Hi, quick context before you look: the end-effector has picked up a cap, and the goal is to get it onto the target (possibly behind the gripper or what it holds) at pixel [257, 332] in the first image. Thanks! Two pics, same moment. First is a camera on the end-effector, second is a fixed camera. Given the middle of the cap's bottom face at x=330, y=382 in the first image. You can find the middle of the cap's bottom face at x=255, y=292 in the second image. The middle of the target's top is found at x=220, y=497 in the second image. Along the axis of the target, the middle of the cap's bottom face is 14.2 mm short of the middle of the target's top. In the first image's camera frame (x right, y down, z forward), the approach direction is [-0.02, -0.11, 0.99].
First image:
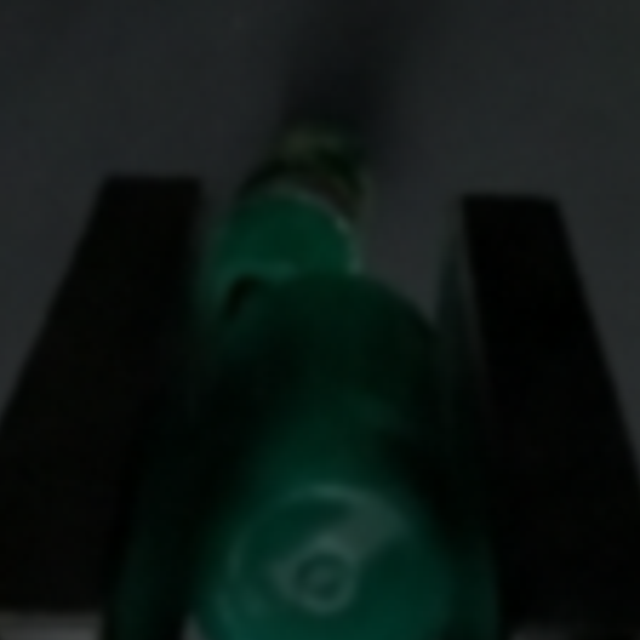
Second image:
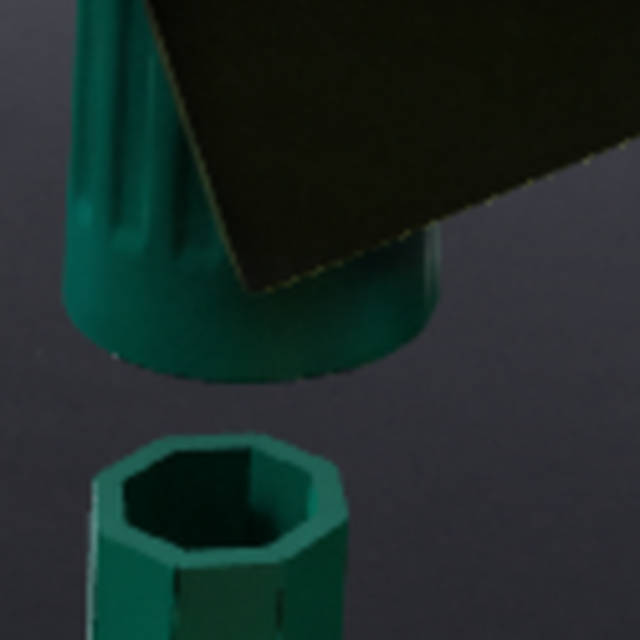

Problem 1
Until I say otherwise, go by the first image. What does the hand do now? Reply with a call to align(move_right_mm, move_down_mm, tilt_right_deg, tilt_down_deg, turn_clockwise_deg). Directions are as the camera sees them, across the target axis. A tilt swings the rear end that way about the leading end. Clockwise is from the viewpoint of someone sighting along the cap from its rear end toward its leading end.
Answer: align(-6.6, -0.5, -1, -1, 0)
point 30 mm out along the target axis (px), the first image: x=215, y=442
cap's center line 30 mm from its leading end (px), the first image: x=327, y=552
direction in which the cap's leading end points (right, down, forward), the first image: [-0.05, -0.13, 0.99]
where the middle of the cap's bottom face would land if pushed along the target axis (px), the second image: x=242, y=570
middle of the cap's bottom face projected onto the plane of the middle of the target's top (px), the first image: x=335, y=337

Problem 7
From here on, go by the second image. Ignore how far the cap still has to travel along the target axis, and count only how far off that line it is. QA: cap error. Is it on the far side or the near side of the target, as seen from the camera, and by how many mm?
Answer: Near side, 7 mm

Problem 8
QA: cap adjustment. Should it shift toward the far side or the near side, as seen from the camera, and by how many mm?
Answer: Far side, 7 mm
